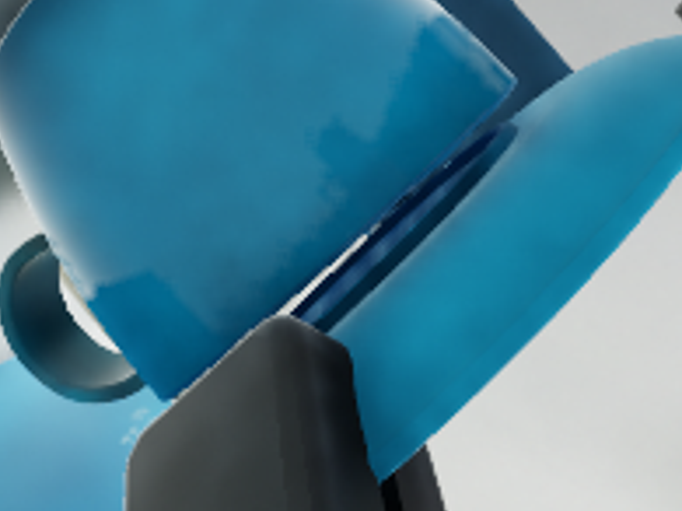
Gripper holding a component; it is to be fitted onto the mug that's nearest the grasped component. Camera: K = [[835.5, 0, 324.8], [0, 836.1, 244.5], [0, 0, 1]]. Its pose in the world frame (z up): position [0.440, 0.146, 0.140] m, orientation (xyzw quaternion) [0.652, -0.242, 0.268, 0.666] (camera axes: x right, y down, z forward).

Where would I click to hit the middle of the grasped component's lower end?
(350, 266)

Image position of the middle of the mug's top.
(339, 241)

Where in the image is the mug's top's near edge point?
(349, 249)

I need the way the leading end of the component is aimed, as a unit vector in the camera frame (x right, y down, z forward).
[-0.69, -0.72, -0.02]

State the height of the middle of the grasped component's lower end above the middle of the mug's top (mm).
3.3 mm

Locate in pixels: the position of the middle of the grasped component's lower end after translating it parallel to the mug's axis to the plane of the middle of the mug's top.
(333, 247)

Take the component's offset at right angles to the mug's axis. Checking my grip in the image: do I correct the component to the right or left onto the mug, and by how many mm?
Right, 1.1 mm

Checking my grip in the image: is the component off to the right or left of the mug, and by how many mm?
Left, 1.1 mm

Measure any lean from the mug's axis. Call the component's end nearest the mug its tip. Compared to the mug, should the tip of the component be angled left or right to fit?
Right.

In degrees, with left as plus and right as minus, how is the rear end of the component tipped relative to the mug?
-2°

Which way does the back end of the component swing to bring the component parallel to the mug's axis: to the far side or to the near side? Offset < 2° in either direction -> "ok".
ok

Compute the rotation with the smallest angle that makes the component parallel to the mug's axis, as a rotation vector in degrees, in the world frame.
[1, -2, 0]

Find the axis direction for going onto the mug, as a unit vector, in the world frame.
[0.00, 0.00, -1.00]

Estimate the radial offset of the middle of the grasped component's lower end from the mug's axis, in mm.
1.1 mm
